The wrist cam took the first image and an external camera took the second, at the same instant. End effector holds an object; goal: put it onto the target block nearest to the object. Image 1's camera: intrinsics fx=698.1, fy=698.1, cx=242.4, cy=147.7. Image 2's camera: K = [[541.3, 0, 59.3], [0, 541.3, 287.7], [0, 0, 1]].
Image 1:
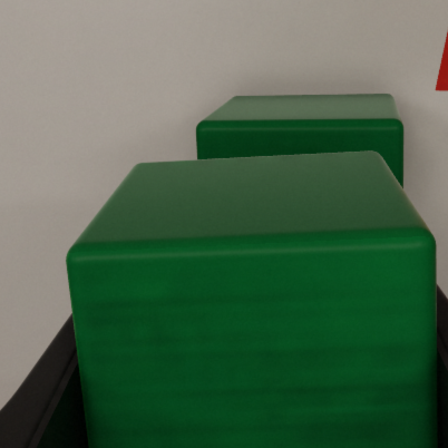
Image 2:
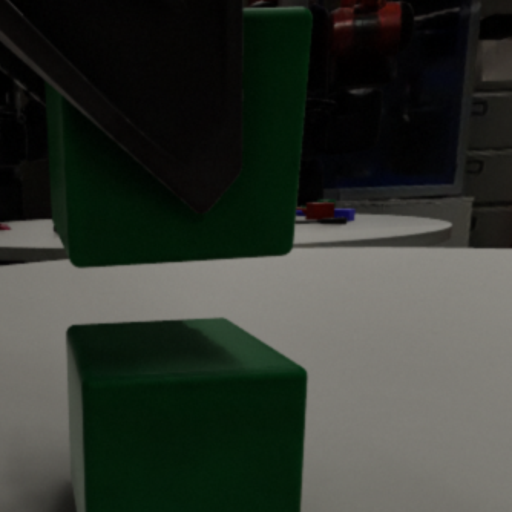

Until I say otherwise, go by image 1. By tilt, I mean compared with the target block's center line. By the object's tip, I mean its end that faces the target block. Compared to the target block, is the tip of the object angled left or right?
Left.
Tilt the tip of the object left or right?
Right
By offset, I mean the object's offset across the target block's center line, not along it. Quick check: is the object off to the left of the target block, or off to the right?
It's off to the left.
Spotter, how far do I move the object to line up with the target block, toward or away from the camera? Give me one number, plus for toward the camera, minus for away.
+3.5 mm
